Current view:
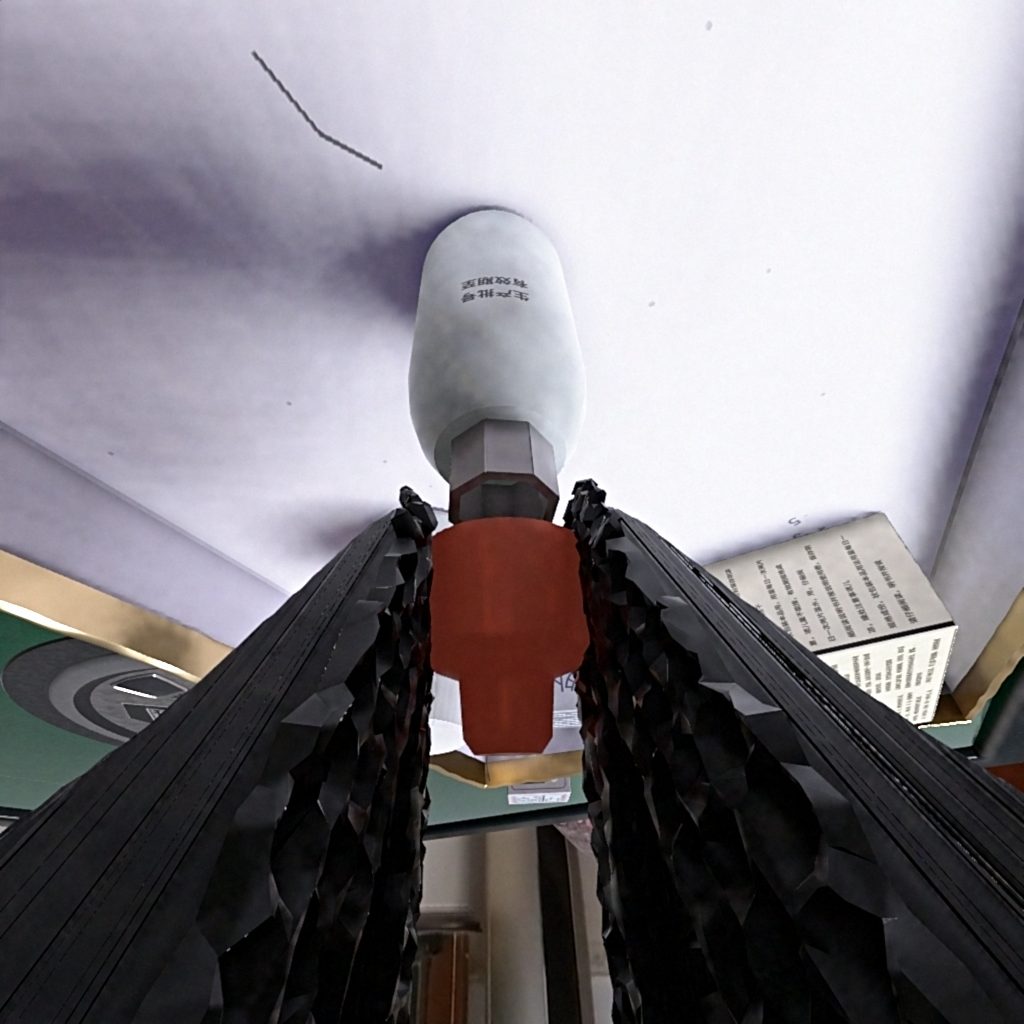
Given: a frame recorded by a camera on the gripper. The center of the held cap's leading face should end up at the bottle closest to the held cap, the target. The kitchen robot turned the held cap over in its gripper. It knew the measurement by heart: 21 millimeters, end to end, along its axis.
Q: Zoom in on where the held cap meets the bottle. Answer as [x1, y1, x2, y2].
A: [320, 370, 750, 800]
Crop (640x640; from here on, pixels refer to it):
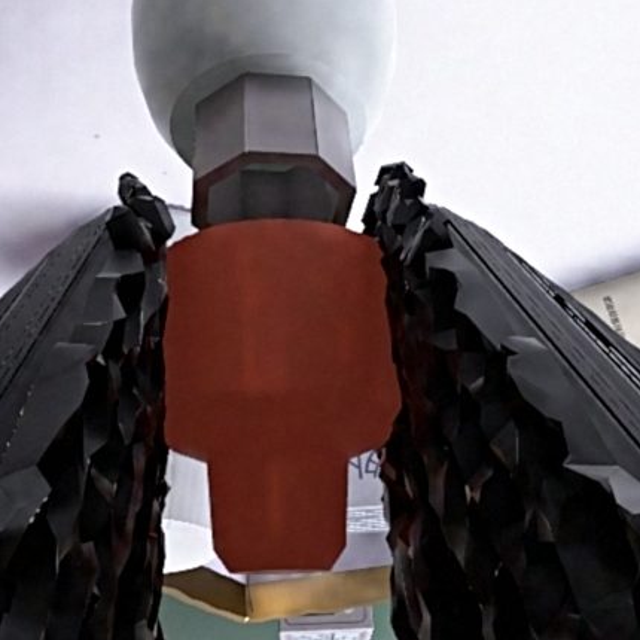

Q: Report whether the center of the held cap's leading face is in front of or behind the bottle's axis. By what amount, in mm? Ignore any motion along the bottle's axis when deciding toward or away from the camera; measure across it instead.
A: 0 mm

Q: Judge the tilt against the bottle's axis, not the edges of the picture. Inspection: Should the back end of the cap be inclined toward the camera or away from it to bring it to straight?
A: The back end should be inclined 11° toward the camera.

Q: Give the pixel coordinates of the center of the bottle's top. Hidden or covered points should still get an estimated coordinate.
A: (271, 208)

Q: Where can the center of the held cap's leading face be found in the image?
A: (274, 273)

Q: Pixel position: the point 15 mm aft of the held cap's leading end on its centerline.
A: (278, 474)

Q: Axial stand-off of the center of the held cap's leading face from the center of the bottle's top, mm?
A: 6 mm

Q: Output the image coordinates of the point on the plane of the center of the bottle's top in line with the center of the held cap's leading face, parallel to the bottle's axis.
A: (272, 210)

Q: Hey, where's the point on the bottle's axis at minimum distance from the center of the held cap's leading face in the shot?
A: (273, 272)

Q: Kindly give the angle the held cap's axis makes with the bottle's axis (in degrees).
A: 11°
